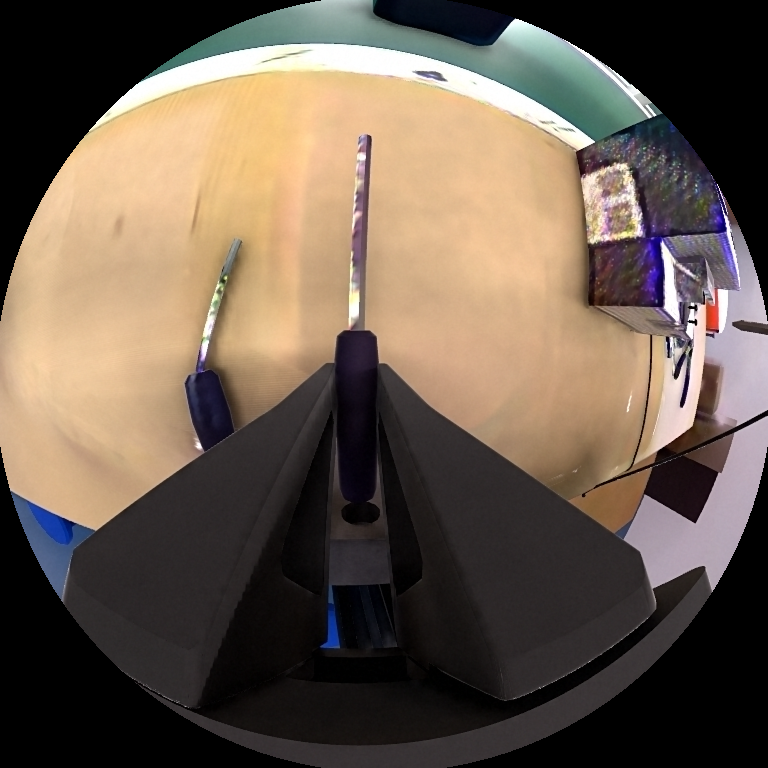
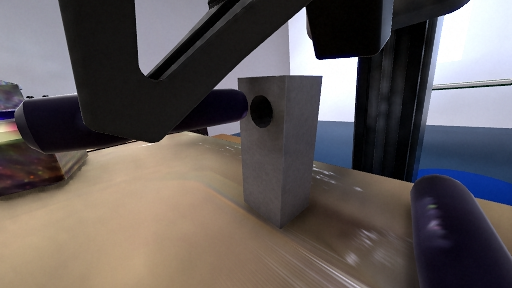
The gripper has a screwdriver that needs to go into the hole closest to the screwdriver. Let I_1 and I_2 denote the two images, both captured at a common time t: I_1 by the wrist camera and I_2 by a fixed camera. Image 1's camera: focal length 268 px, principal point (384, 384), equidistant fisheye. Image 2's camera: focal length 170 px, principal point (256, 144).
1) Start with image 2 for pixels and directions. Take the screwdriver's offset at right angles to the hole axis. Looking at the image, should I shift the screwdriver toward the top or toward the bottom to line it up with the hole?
Shift it toward the bottom of the image.

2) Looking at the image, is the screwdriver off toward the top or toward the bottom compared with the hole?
It's off toward the top of the image.

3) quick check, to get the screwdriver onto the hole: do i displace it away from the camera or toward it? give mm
away from the camera, 2 mm

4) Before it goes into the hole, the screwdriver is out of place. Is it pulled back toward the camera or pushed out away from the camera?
Pulled back
